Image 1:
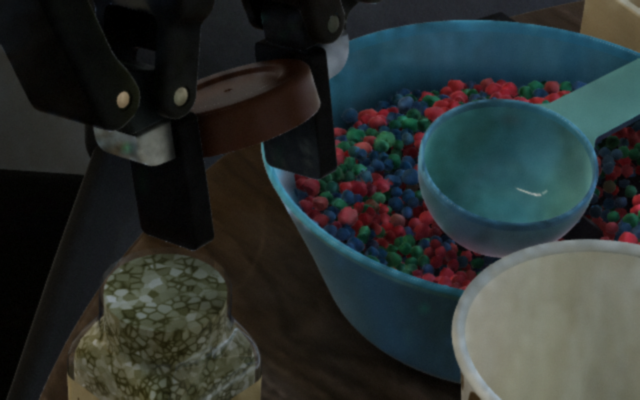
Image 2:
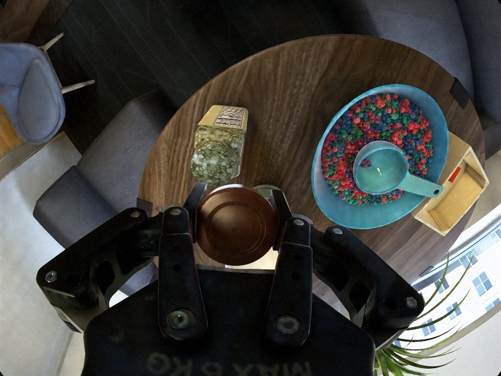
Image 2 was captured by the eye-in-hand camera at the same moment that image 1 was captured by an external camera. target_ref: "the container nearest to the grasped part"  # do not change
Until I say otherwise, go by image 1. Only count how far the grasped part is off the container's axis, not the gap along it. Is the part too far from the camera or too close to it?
Too far from the camera, by 10.7 mm.
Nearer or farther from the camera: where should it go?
nearer
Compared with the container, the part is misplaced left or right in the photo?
Right
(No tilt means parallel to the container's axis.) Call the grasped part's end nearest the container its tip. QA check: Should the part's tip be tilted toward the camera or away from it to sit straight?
The tip should be tilted 19.4° away from the camera.
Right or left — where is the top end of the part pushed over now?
It is pushed over to the left.
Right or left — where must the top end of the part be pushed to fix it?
It must be pushed to the right.
